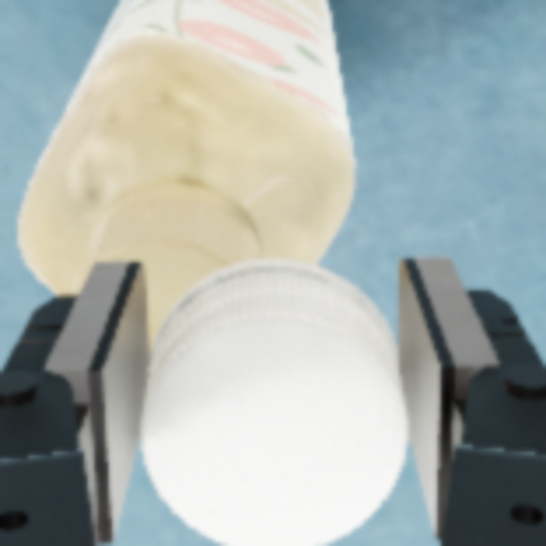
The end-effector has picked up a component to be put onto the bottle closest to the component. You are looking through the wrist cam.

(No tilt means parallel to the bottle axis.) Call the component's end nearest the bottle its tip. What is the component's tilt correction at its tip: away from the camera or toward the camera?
The tip needs 7.6° toward the camera.
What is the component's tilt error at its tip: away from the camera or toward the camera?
The tip is off by 7.6° away from the camera.
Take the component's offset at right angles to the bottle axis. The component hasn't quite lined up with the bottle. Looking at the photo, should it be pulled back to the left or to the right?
It should be pulled back to the left.
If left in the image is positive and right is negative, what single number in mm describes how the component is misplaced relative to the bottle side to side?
-18 mm
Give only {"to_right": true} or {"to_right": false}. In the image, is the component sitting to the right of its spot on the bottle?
{"to_right": true}
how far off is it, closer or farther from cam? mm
closer, 2 mm
